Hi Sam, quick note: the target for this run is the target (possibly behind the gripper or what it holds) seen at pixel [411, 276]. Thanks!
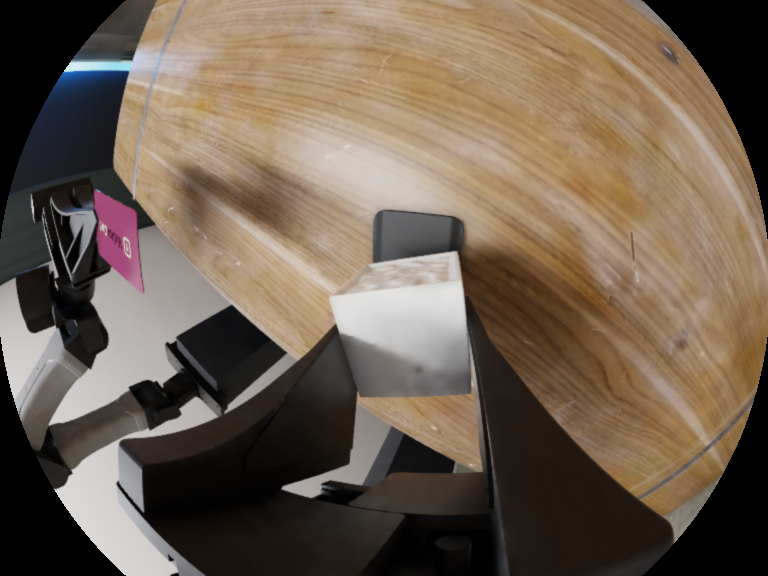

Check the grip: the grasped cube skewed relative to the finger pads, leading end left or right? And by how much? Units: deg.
0 degrees

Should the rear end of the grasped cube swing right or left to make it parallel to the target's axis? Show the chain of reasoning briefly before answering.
Leading end at (418, 301)
50 mm back along its center line: (404, 346)
If it were straight, that would be at (389, 347)
The difference has a component of 14.9 px right
At about 2.28 px/mm, that's 14.9 / 2.28 = 6.5 mm
Its rear end leans asin(6.5 / 50) = 7° that way, so its leading end points left
=> Left

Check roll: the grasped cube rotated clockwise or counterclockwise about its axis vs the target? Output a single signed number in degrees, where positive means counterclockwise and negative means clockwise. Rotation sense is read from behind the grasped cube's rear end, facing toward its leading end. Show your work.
Across its leading end, its midline runs from (375, 306) to (463, 296)
Matched to the target, that would run from (374, 295) to (463, 307)
So it's rolled about 15° counterclockwise
=> 15
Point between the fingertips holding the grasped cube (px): (407, 306)
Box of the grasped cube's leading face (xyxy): [365, 250, 467, 343]
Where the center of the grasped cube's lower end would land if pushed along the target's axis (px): (429, 282)
